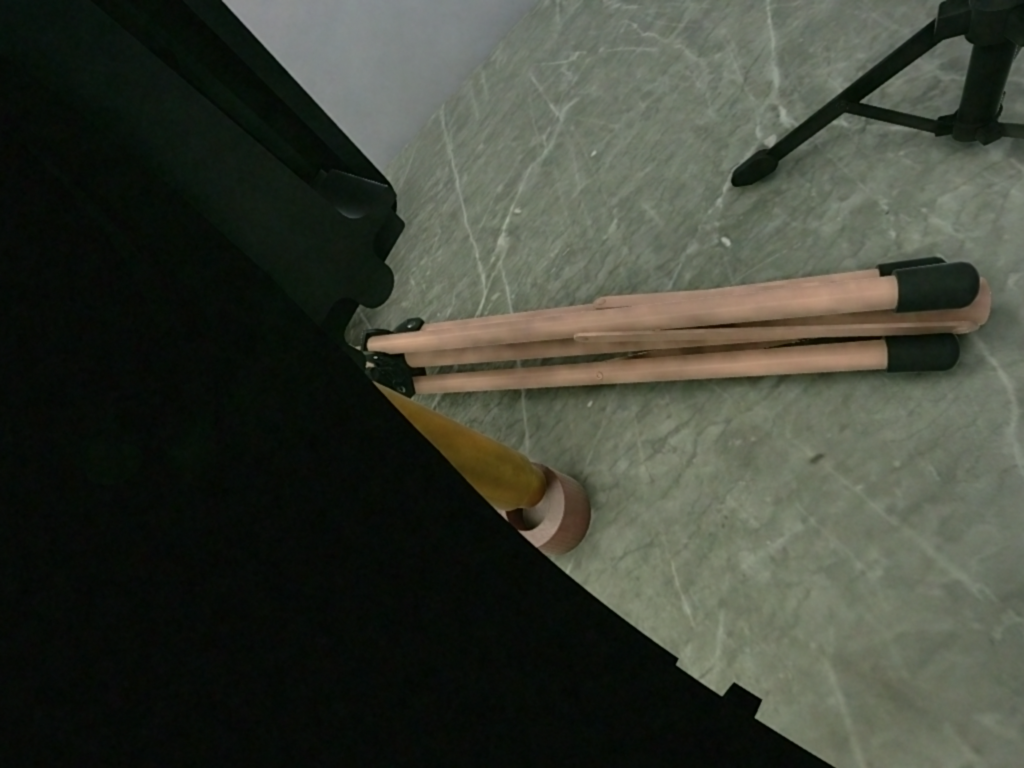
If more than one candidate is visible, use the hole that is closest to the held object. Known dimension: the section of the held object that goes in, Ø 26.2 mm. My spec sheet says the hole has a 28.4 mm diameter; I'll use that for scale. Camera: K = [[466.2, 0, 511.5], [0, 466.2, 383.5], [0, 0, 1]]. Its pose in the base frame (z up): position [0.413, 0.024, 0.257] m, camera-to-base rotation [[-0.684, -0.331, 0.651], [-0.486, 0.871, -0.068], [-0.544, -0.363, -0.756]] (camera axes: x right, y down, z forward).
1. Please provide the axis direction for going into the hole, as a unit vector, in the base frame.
[0.00, 0.00, -1.00]

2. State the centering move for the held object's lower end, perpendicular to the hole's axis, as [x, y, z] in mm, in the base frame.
[-2.7, 9.1, 0.0]

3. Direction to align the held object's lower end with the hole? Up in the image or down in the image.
Down

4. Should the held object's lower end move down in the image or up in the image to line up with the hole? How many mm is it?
9.4 mm down

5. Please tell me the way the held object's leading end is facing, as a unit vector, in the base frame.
[0.05, 0.00, -1.00]

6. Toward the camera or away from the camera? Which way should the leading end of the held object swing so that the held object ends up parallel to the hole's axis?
Toward

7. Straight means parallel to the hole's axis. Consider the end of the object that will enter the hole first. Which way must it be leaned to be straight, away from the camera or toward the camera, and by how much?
Toward the camera, 3°

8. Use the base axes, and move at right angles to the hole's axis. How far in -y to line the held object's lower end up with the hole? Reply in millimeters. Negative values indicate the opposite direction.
-9.1

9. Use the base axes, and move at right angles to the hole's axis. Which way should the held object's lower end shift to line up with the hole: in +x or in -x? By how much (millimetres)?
2.7 mm -x
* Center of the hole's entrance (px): x=526, y=504
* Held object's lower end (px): x=528, y=487
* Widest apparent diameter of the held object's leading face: 43 px
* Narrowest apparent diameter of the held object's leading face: 36 px
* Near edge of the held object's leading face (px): x=546, y=492
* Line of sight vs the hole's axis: 33°
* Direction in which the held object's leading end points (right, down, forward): [0.51, 0.34, 0.79]
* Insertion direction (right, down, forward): [0.54, 0.36, 0.76]
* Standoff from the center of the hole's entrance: 2.7 mm
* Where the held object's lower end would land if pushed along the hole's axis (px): x=530, y=488
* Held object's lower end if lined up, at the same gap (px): x=523, y=503
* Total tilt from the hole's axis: 3°
